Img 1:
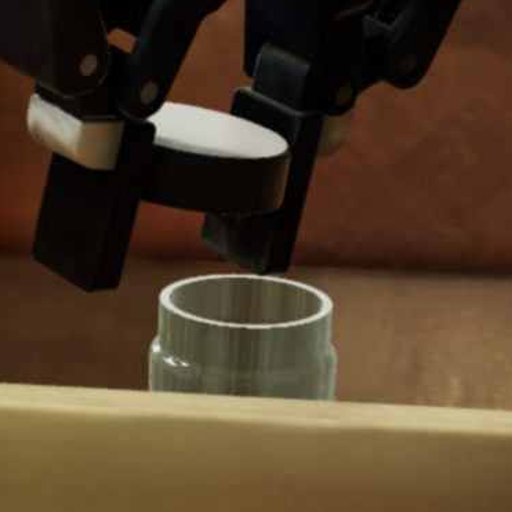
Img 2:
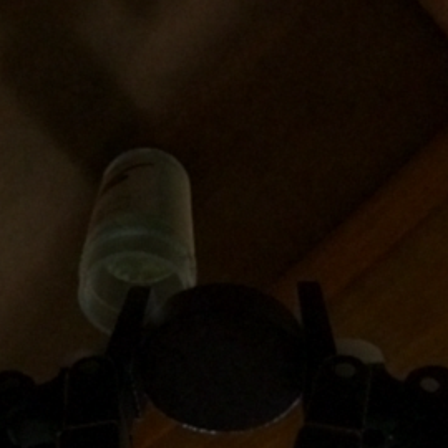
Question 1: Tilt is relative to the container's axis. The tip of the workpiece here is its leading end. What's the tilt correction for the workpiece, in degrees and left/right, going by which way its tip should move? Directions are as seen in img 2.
8° left
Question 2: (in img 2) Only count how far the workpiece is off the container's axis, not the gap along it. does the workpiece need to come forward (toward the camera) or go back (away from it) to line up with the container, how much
back, 8 mm
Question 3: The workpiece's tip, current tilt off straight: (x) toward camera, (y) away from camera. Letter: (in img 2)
y
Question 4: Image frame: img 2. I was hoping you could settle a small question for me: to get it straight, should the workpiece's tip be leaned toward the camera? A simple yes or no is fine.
Yes
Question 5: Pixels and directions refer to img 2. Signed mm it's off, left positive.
-26 mm
